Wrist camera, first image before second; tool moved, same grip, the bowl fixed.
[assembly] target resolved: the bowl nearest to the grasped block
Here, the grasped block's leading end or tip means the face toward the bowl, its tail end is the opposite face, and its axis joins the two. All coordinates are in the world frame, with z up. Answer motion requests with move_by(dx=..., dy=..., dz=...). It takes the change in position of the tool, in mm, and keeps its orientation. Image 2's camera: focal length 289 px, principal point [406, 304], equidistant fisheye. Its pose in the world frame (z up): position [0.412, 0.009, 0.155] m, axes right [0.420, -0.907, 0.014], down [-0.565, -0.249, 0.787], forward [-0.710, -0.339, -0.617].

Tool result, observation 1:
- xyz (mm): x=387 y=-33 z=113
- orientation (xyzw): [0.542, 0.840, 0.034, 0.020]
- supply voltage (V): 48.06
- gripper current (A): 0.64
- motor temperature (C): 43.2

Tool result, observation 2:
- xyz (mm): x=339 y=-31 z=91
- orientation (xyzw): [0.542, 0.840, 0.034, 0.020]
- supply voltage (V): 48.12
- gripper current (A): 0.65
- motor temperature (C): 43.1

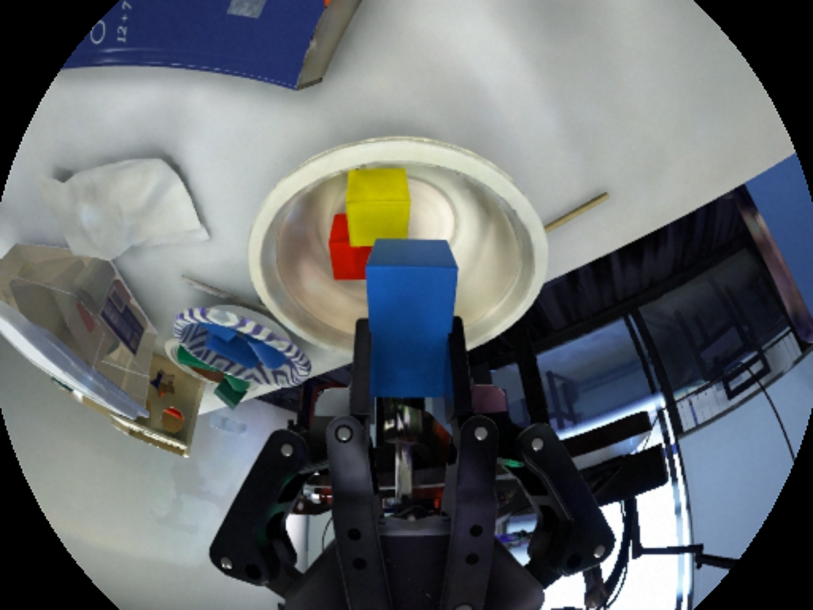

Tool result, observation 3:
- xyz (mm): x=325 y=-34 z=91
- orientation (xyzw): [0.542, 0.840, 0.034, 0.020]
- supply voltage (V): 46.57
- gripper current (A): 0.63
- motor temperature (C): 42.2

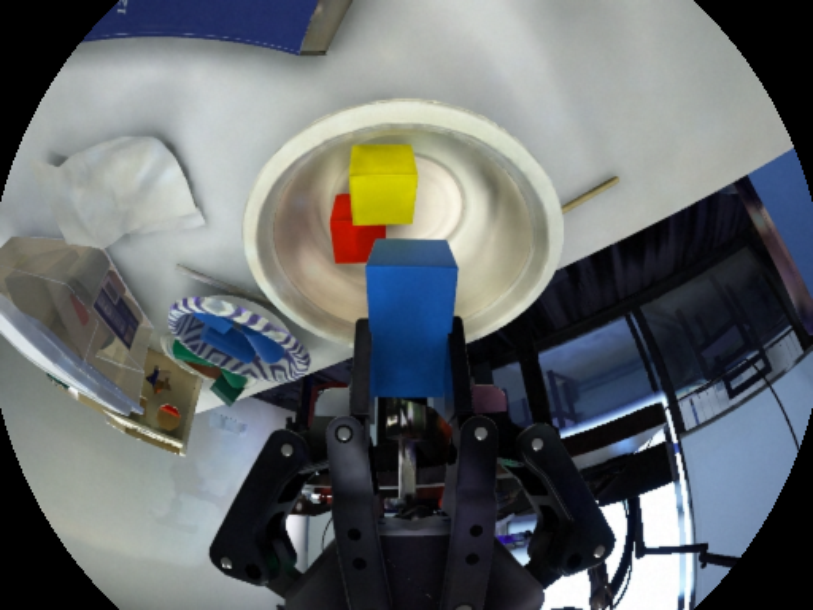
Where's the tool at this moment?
x=325 y=-34 z=91
